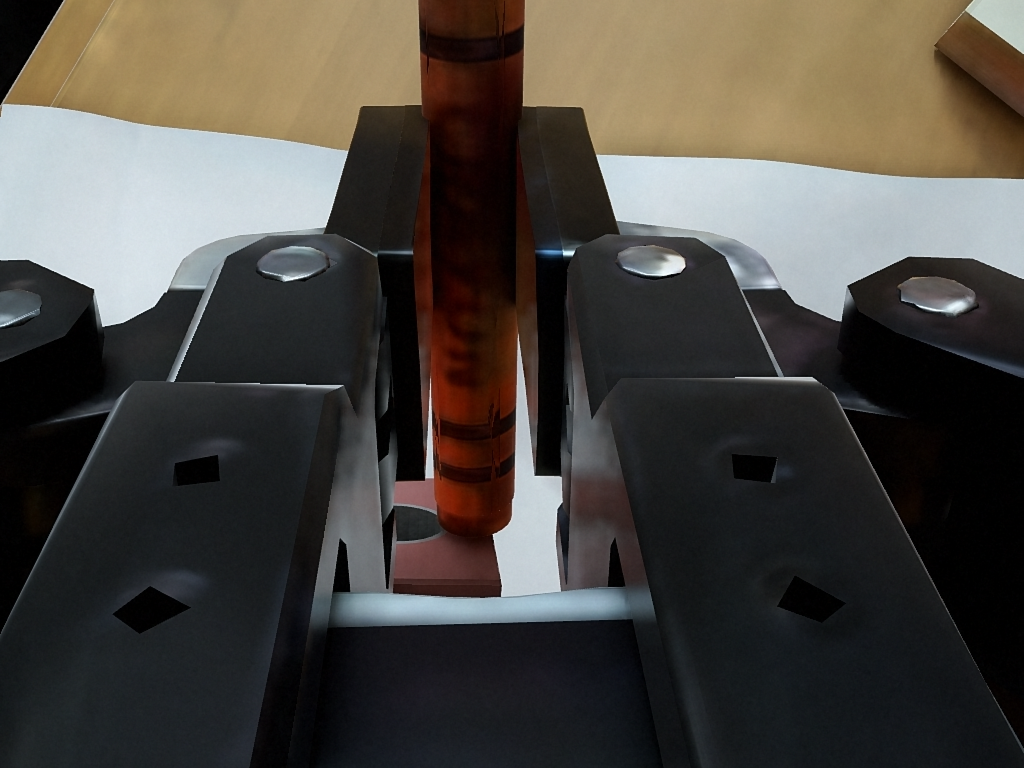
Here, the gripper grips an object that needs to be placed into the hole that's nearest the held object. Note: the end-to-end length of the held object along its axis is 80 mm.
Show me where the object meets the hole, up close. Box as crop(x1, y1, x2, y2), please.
crop(250, 190, 660, 600)
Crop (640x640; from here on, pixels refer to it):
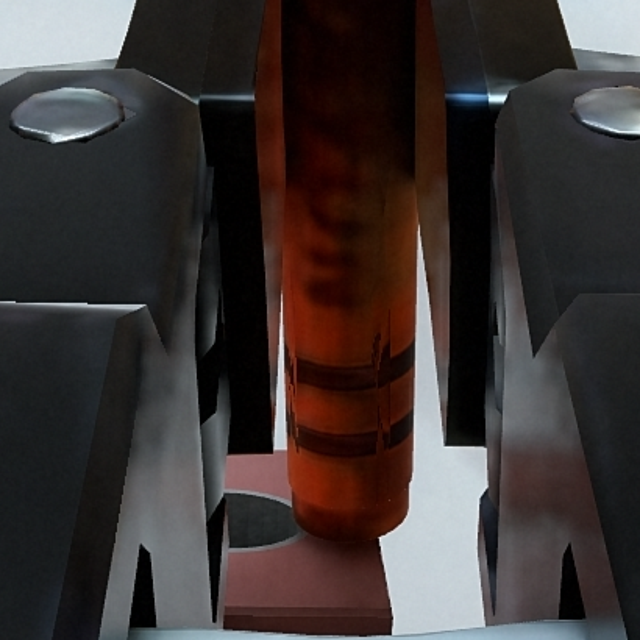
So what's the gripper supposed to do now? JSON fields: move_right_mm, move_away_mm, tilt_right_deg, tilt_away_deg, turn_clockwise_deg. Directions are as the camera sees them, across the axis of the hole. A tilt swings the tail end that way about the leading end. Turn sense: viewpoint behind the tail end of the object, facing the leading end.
{"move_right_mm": -10.0, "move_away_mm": 0.1, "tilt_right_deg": 4, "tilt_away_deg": 17, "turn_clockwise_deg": 0}
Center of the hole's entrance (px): (227, 519)
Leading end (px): (350, 513)
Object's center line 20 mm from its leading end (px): (348, 315)
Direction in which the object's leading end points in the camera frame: [-0.01, 0.81, 0.58]
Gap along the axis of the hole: 1 mm
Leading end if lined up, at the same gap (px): (228, 508)
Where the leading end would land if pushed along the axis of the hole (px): (349, 525)
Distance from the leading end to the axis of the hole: 10 mm
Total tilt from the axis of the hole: 17°
